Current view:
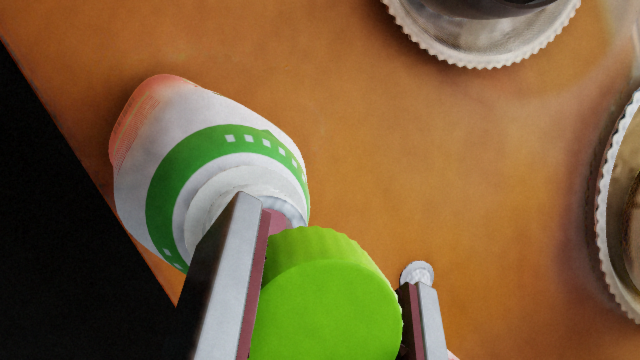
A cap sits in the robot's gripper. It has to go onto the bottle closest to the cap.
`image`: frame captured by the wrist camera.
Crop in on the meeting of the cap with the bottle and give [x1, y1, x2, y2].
[150, 50, 460, 360]
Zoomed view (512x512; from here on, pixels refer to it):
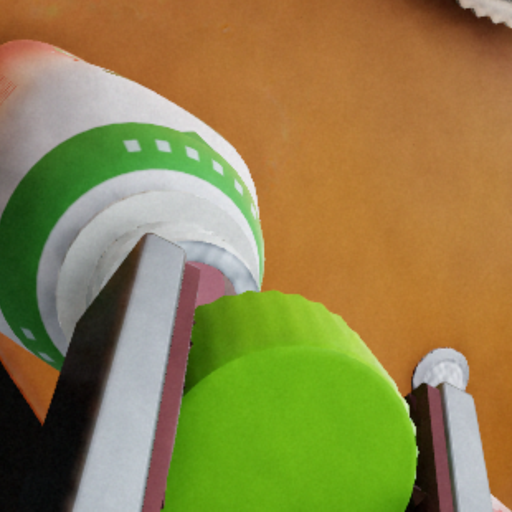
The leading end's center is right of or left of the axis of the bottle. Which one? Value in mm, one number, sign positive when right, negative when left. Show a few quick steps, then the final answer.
Leading end at [254, 413], bottle at [184, 320]
Gap along the axis ≈ 33.4 mm
Pushed straight on, it lands at [184, 325]
Its miss has a component of 0.5 px left
Scale that way ≈ 6.41 px/mm
Offset = 0.5 / 6.41 = 0.1 mm
=> -0.1
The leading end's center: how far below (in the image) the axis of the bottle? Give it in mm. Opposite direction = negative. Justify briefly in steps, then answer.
Leading end at [254, 413], bottle at [184, 320]
Gap along the axis ≈ 33.4 mm
Pushed straight on, it lands at [184, 325]
Its miss has a component of 5.2 px down in the image
Scale that way ≈ 6.21 px/mm
Offset = 5.2 / 6.21 = 0.8 mm
=> 0.8
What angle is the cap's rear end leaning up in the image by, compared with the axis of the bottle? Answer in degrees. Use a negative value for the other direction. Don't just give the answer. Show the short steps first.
Leading end at [254, 413]
10 mm back along its center line: [272, 451]
If it were straight, that would be at [283, 449]
The difference has a component of 0.6 px down in the image
At about 8.18 px/mm, that's 0.6 / 8.18 = 0.1 mm
Its rear end leans asin(0.1 / 10) = 1° that way, so its leading end points up in the image
=> -1
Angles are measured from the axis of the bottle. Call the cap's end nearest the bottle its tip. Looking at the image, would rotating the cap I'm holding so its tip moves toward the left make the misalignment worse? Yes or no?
No
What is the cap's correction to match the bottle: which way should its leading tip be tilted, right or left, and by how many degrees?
Left, 7 degrees
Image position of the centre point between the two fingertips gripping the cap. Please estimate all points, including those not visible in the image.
[279, 363]
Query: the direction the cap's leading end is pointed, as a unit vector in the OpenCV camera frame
[-0.23, -0.23, 0.95]
